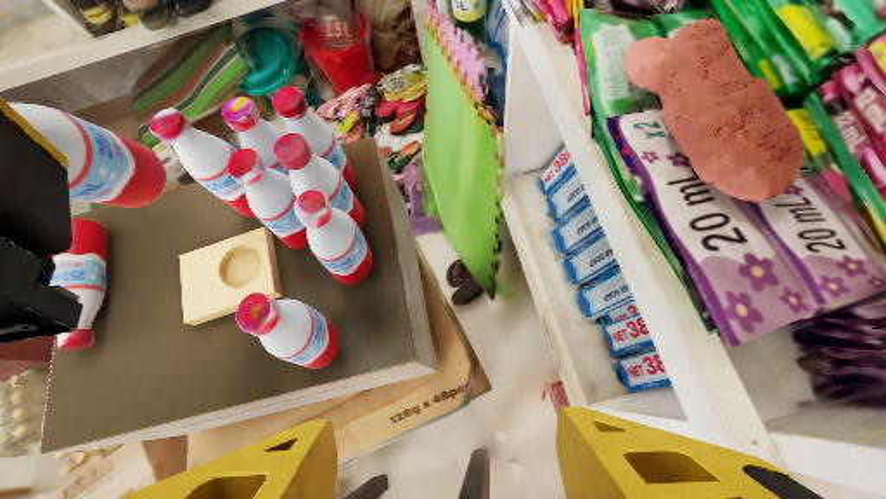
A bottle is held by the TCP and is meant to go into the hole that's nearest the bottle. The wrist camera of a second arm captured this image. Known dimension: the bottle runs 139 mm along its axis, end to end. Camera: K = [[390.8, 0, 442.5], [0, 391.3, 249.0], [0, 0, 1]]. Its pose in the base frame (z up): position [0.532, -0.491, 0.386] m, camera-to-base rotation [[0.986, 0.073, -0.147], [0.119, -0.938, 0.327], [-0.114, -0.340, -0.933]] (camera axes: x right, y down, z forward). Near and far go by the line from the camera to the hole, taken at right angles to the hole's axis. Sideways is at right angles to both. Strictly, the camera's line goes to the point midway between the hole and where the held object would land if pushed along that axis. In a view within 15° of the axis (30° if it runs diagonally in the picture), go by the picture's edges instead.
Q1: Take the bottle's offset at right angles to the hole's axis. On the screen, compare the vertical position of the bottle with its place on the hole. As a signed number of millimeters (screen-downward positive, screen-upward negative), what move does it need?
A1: +22.6 mm
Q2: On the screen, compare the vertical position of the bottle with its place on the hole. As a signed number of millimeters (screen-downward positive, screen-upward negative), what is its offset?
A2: -22.6 mm
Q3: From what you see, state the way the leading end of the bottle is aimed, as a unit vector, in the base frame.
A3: [-0.33, 0.32, -0.89]
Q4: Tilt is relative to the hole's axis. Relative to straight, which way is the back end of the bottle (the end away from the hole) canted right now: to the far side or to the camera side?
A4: Camera side
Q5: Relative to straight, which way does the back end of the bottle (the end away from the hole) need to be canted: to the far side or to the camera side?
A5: Far side
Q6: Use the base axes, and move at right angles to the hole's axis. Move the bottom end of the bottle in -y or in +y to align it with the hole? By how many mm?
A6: 23.3 mm -y
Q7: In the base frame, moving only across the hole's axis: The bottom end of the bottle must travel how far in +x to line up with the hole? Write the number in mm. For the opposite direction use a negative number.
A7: -2.5
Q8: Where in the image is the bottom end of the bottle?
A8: (134, 176)
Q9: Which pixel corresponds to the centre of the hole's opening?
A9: (239, 265)
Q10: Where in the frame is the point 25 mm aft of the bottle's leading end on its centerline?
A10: (111, 169)
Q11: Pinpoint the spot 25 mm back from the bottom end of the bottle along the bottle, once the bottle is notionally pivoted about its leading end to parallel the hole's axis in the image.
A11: (102, 156)
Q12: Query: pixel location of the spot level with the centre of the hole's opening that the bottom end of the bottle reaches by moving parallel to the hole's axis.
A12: (248, 245)
